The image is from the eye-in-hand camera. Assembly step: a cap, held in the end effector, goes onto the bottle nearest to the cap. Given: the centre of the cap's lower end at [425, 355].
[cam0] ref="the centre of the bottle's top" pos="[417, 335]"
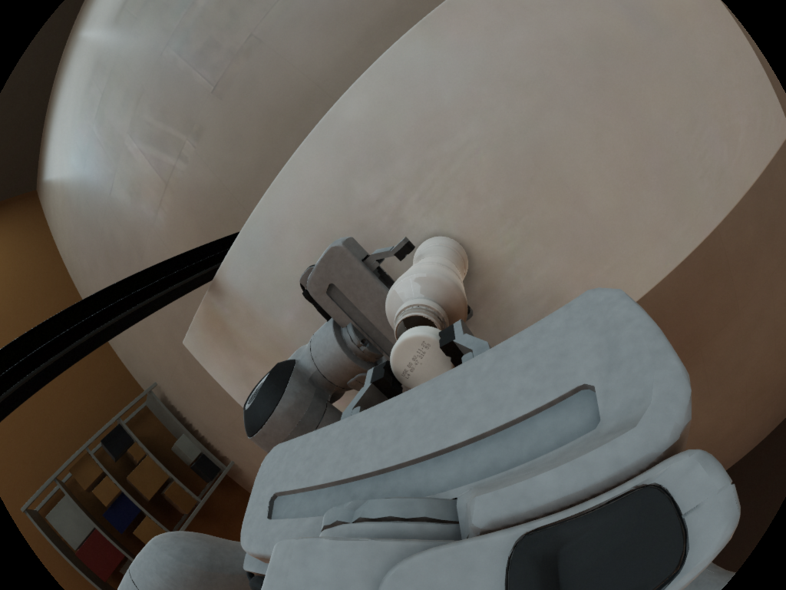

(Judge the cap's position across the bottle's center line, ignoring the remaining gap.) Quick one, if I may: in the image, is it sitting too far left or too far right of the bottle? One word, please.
right
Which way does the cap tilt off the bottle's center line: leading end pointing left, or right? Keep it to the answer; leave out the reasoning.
right
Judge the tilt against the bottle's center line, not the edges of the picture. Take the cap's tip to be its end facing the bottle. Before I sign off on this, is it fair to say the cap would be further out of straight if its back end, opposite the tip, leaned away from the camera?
No
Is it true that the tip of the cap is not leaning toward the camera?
Yes
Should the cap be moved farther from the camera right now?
Yes
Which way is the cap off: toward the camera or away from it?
Toward the camera, 3.0 mm.
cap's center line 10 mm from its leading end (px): [422, 362]
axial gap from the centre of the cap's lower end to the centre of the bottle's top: 24.8 mm
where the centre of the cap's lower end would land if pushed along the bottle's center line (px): [430, 335]
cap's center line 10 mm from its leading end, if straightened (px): [422, 365]
